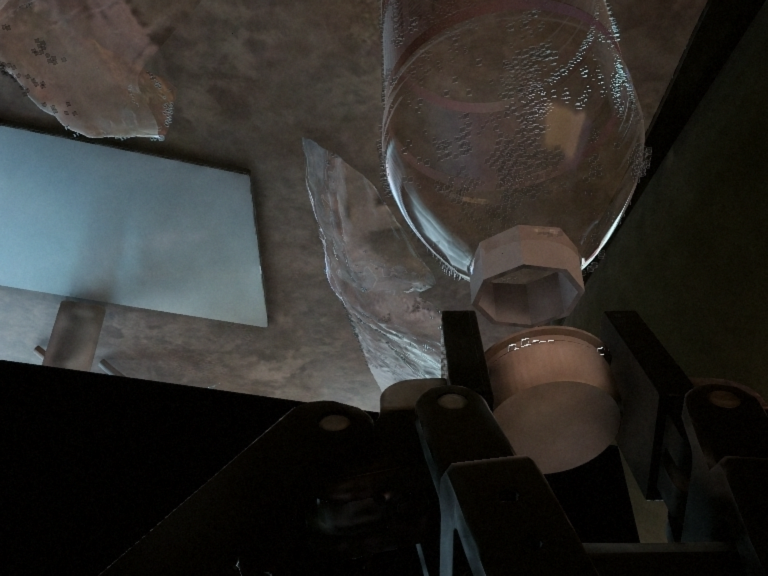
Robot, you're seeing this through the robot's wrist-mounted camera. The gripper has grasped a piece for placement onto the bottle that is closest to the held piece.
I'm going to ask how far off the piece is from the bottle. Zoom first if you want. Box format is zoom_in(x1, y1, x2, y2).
zoom_in(300, 160, 640, 500)
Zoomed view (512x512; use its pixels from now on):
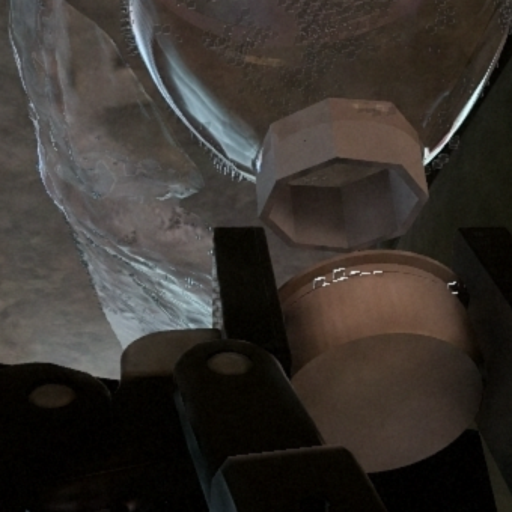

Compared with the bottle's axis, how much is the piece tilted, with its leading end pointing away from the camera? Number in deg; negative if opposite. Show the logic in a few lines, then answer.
If it were straight, the piece would be seen about 61° from end-on
It's seen about 47° from end-on
Its tail end leans 61 - 47 = 14° closer to the camera, so its leading end points farther from the camera
Final answer: 14

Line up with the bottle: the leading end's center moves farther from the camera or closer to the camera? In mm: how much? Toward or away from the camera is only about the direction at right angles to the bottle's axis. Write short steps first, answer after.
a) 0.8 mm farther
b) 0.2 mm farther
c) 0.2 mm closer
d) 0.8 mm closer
Leading end at [361, 330], bottle at [342, 208]
Gap along the axis ≈ 21.3 mm
Pushed straight on, it lands at [345, 204]
Its miss has a component of 3.1 px closer to the camera
Scale that way ≈ 3.89 px/mm
Offset = 3.1 / 3.89 = 0.8 mm
Final answer: a

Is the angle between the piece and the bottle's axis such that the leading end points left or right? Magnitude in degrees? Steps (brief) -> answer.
Leading end at [361, 330]
10 mm back along its center line: [377, 384]
If it were straight, that would be at [369, 396]
The difference has a component of 9.2 px right
At about 7.76 px/mm, that's 9.2 / 7.76 = 1.2 mm
Its tail end leans asin(1.2 / 10) = 7° that way, so its leading end points left
Final answer: left, 7 degrees
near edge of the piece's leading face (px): [347, 249]
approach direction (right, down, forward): [0.00, -0.81, 0.59]
